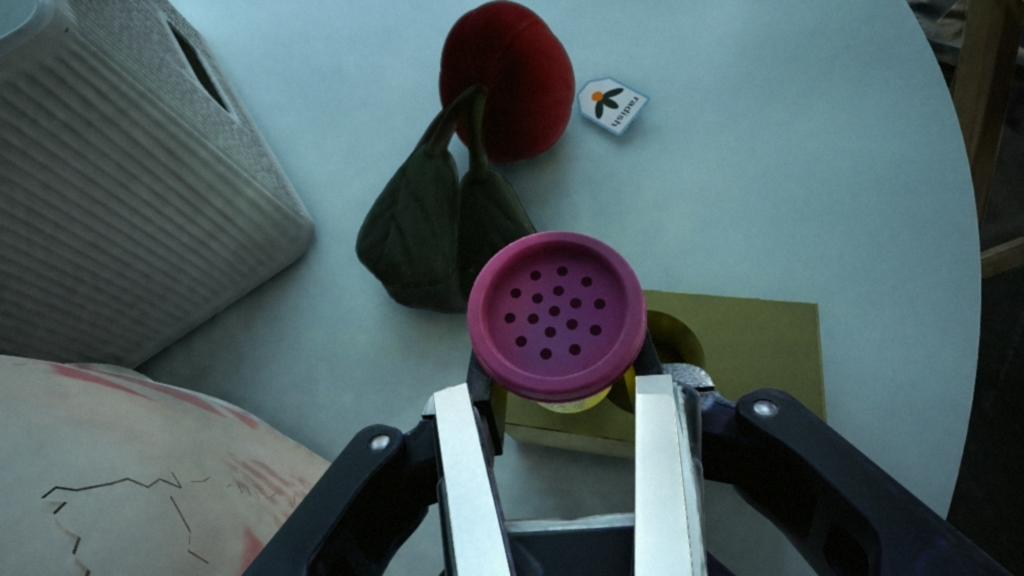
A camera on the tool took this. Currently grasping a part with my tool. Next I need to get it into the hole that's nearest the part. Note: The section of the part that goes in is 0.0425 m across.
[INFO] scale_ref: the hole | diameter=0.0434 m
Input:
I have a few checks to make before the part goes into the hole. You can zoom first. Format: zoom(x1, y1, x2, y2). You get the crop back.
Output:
zoom(330, 180, 720, 570)
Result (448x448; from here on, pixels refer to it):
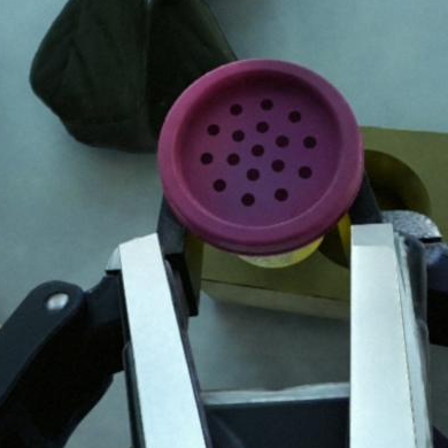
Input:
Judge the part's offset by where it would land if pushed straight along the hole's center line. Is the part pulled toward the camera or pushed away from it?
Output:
pulled
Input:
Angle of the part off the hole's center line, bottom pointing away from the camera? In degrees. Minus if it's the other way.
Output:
-1
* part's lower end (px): (272, 211)
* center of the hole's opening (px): (364, 208)
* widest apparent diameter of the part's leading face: 113 px
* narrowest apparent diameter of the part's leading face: 108 px
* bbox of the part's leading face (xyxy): [216, 159, 329, 268]
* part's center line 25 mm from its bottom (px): (266, 185)
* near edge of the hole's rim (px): (367, 272)
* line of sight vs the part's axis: 18°
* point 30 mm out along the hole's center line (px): (371, 179)
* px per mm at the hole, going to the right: 3.0
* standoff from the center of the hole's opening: 1.32 cm
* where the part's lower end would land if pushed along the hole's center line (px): (275, 222)
